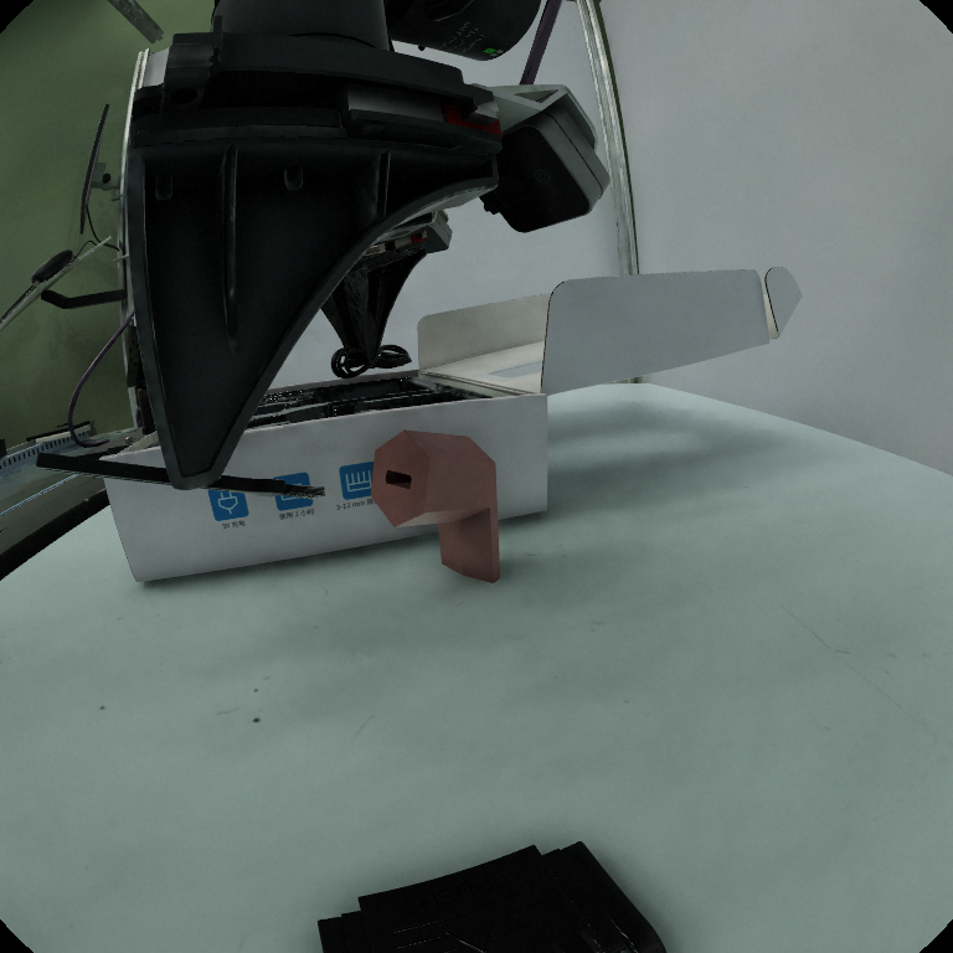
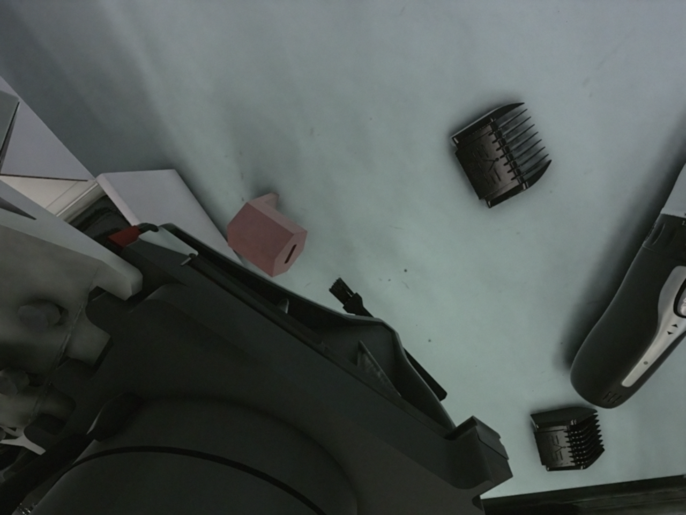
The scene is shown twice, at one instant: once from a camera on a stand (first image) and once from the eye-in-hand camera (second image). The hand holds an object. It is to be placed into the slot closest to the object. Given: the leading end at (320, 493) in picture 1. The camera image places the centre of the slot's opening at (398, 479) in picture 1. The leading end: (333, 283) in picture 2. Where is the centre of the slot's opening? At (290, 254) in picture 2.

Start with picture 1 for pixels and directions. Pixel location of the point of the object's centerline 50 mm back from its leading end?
(144, 474)
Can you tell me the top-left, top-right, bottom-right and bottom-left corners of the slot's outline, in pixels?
(386, 469), (411, 475), (410, 489), (385, 483)
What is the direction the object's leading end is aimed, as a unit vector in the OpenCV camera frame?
[0.75, 0.11, 0.65]
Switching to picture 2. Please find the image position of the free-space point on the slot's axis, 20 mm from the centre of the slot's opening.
(319, 274)
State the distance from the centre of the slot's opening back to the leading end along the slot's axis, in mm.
27.9 mm
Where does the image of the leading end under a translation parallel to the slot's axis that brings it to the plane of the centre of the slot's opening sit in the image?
(292, 255)
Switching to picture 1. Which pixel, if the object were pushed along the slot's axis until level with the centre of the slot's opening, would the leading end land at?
(393, 491)
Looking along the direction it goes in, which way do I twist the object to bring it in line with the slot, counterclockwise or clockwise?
Twist it 15° clockwise.
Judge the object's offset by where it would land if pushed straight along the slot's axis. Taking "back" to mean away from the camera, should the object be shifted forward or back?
forward
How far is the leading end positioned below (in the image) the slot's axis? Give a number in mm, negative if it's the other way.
3.9
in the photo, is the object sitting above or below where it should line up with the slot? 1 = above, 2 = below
2
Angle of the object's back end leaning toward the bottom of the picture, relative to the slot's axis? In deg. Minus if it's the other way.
-6
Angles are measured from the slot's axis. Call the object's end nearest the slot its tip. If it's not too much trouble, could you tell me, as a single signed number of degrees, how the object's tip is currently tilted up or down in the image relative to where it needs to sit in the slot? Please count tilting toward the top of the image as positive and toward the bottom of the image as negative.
-6°
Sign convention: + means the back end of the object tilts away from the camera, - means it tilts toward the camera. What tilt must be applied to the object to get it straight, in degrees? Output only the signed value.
-10
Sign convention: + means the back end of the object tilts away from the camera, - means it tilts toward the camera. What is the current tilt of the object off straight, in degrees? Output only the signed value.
+10
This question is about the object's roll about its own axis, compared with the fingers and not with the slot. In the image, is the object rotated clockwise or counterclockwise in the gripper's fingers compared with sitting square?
counterclockwise
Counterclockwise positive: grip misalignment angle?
+15°
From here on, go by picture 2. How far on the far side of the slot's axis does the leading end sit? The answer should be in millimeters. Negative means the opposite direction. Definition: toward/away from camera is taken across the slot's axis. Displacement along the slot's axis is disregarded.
4.4
